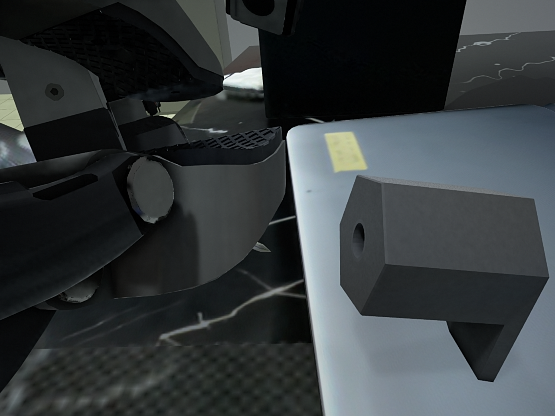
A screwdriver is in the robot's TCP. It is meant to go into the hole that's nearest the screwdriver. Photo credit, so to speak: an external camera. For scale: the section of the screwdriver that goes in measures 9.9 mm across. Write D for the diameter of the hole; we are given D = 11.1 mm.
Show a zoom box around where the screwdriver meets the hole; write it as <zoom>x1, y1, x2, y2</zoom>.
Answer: <zoom>240, 210, 370, 340</zoom>
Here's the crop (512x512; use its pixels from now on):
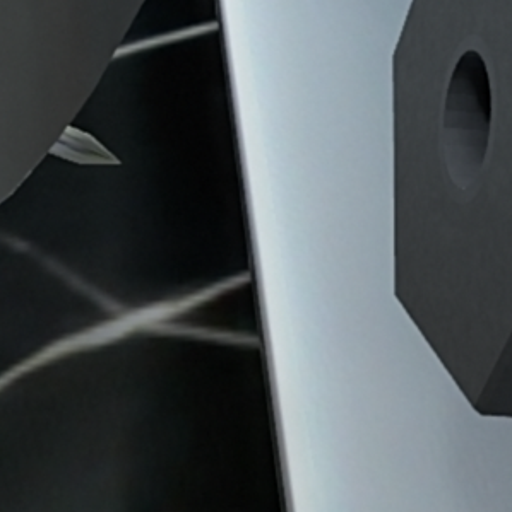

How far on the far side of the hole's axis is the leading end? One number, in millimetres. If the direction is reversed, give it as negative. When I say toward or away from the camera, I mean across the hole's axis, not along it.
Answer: 3.5

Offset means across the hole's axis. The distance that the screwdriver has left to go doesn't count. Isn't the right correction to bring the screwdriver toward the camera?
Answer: Yes

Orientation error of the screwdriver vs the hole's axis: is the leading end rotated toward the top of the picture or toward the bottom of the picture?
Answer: down

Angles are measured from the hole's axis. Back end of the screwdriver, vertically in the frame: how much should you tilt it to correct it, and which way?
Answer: 16.2°, down

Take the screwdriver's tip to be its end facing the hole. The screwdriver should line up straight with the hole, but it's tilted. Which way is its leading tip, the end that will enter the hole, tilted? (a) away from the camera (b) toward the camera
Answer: b

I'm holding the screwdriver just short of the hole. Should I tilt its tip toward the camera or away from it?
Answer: Away from the camera.

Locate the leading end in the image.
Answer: x=121, y=163

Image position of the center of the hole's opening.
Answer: x=466, y=118

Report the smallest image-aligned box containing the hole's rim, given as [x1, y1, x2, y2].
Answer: [443, 49, 491, 188]

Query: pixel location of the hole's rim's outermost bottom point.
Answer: x=461, y=189

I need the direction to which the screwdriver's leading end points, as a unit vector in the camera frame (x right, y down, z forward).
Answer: [0.93, 0.36, 0.03]

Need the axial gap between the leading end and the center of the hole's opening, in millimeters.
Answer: 26.9

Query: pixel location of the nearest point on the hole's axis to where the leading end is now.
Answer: x=133, y=89

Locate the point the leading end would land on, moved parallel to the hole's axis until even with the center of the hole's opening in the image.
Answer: x=446, y=190
